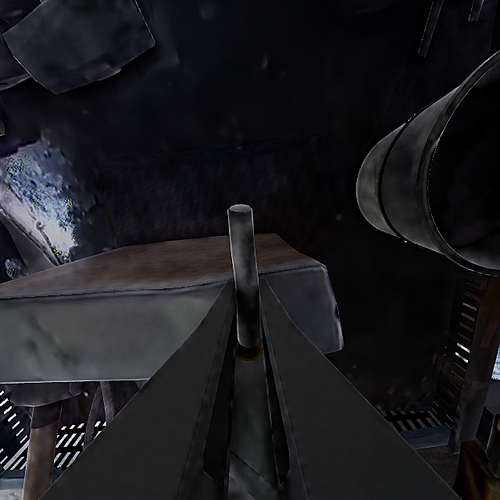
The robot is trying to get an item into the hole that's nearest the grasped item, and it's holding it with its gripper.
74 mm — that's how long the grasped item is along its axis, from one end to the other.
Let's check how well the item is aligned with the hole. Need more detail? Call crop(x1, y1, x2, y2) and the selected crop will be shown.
crop(200, 270, 330, 400)
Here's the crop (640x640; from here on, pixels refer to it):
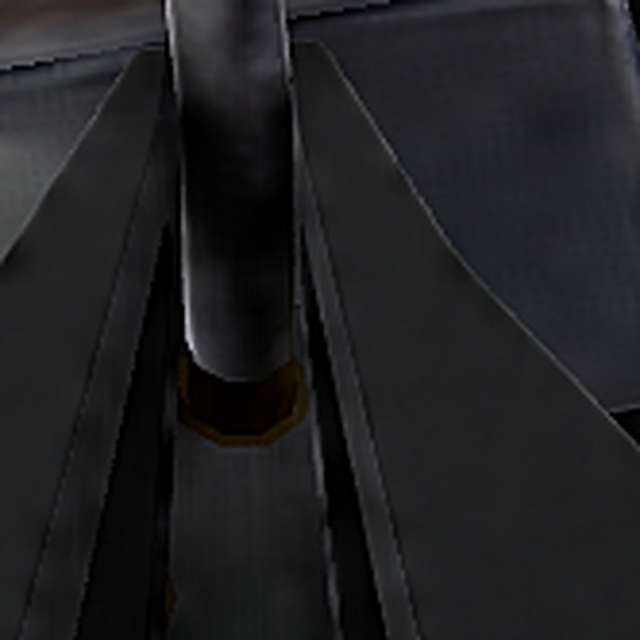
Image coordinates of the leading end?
(240, 338)
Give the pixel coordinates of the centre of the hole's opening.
(238, 385)
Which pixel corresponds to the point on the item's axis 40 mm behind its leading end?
(227, 64)
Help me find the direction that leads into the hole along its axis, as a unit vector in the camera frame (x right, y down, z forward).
[-0.05, 0.91, 0.41]
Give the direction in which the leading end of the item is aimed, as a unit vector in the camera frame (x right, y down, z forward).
[0.02, 0.83, 0.55]
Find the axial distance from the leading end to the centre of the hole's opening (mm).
3.1 mm
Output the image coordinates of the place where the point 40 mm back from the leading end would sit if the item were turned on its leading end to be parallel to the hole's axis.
(261, 18)
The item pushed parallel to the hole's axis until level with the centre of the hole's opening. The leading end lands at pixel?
(239, 358)
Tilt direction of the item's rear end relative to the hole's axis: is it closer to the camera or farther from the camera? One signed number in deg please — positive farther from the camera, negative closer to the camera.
-9.9
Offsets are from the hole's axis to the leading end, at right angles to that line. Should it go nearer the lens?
Yes
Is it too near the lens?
No
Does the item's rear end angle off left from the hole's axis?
yes
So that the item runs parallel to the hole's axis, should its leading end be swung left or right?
left
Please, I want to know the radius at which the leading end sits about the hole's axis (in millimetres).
3.5 mm
